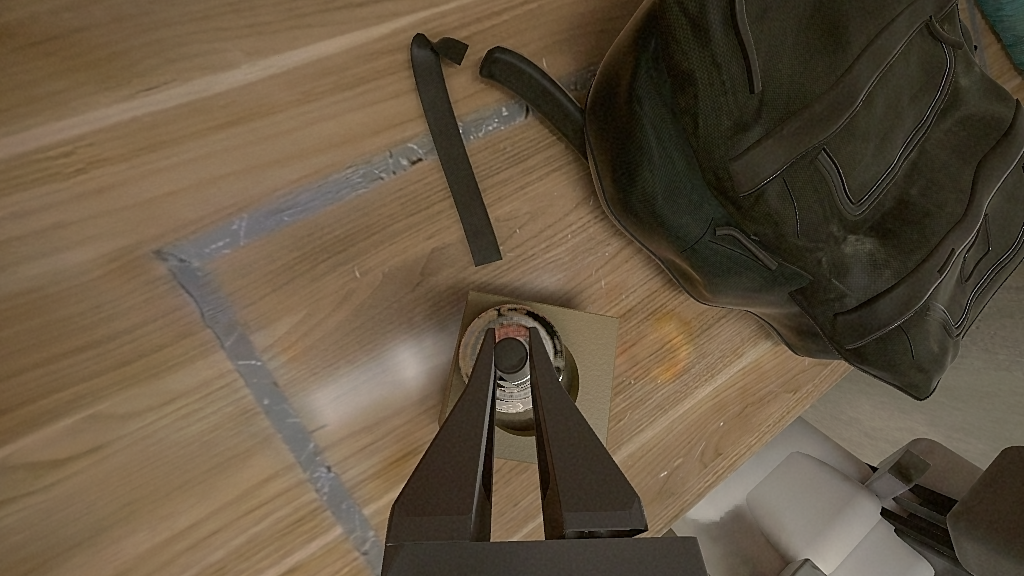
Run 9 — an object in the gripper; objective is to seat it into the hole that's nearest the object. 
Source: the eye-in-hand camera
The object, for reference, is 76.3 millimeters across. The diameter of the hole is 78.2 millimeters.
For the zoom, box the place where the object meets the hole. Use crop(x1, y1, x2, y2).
crop(370, 220, 670, 520)
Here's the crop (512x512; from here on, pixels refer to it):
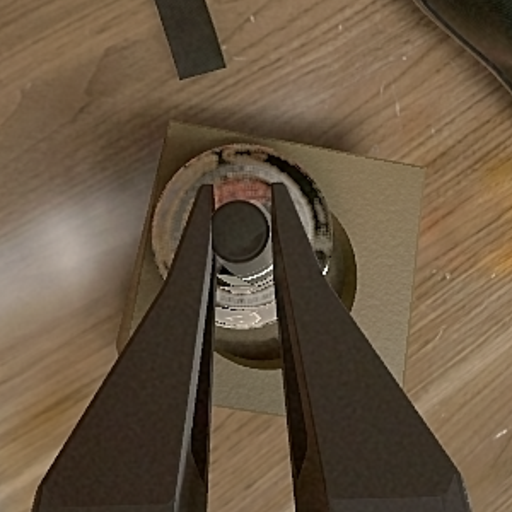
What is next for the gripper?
Tilt the object's tail end 6.5° to the right, pivoting on its leading end. Move the object 12.7 mm to the right and 17.1 mm toward the bottom of the picture. Then push it straight in.
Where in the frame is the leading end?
x=242, y=233
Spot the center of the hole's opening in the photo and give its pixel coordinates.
x=269, y=274
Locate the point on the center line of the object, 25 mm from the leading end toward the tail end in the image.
x=241, y=233
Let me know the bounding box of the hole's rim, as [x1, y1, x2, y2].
[178, 183, 356, 369]
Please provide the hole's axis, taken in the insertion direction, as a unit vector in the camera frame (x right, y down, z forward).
[-0.10, 0.21, 0.97]
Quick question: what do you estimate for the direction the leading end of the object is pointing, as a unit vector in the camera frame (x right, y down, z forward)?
[0.01, 0.19, 0.98]
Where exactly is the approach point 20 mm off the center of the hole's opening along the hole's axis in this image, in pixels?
x=276, y=276
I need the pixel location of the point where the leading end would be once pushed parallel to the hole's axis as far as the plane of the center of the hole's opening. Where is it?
x=240, y=233
